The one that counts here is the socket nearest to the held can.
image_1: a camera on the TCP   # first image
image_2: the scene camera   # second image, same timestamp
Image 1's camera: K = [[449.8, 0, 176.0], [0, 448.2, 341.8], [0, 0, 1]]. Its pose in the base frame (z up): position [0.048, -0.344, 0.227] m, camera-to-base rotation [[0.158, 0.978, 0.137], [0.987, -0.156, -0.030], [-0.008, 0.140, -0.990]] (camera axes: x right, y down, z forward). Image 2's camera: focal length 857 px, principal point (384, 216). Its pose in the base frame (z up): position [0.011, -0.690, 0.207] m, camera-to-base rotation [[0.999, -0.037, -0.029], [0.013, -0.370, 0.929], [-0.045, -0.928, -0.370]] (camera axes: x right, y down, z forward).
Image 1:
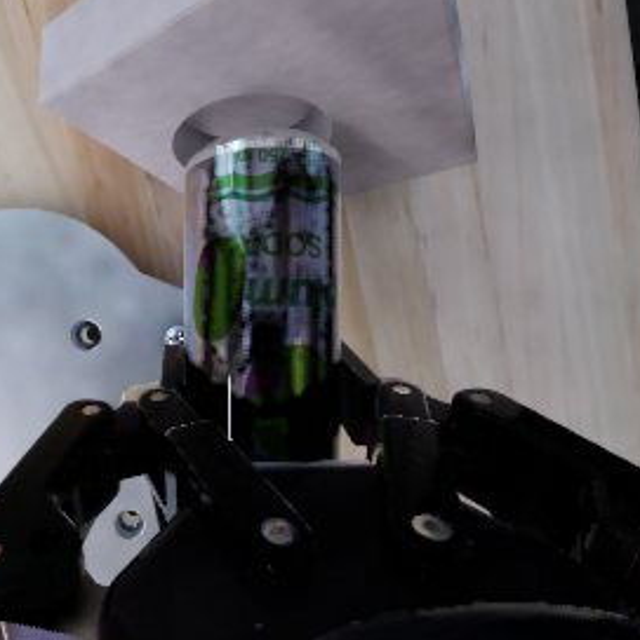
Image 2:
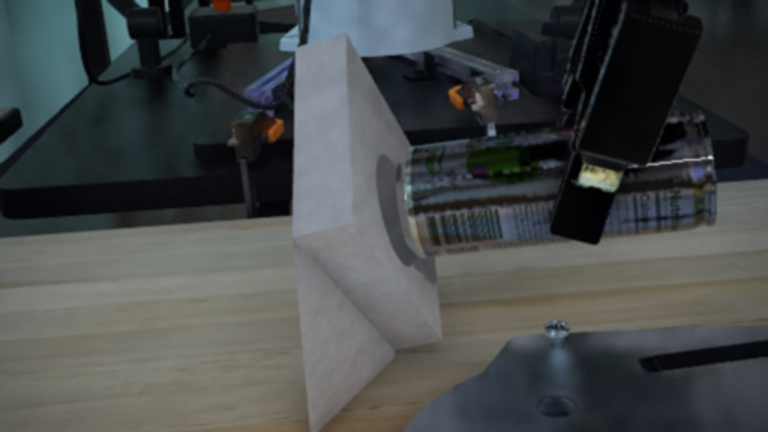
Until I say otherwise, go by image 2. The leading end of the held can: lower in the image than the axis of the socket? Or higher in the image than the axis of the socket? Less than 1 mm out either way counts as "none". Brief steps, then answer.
Leading end at (407, 203), socket at (396, 210)
Gap along the axis ≈ 4.8 mm
Pushed straight in, it lands at (397, 206)
Its miss has a component of 4.0 px toward the top of the picture
Scale that way ≈ 2.11 px/mm
Offset = 4.0 / 2.11 = 1.9 mm
=> Higher
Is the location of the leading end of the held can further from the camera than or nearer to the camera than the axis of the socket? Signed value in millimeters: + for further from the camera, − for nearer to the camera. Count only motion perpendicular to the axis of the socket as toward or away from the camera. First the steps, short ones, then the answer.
Image 2: leading end at (407, 203), socket at (396, 210)
Image 1: leading end at (260, 157), socket at (249, 145)
Let g be the gap along the axis, d the offset away from image 2's camera, and s the offset downward in image 2
s ≈ -1.9 mm
In image 2 it looks 5.4 mm out along the axis: 0.97 g + 0.25 d = 5.4
In image 1 it looks 3.7 mm across the axis (right is positive): 0.89 d - 0.46 s = 3.7
Solving: g = 4.7 mm, d = 3.2 mm
=> 3.2
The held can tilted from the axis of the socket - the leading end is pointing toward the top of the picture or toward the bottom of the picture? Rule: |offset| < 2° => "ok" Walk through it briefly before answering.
Leading end at (407, 203)
50 mm back along its center line: (512, 191)
If it were straight, that would be at (509, 178)
The difference has a component of 13.1 px toward the bottom of the picture
At about 2.17 px/mm, that's 13.1 / 2.17 = 6.0 mm
Its tail end leans asin(6.0 / 50) = 7° that way, so its leading end points toward the top of the picture
=> Up
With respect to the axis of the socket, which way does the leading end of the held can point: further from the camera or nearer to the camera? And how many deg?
2° nearer
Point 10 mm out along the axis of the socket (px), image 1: (250, 172)
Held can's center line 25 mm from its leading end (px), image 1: (260, 228)
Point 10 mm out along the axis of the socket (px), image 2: (416, 205)
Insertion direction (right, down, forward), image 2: [-0.94, 0.23, 0.27]
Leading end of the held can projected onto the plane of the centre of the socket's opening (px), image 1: (260, 144)
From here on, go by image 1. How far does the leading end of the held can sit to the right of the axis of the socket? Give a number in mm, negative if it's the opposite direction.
3.7
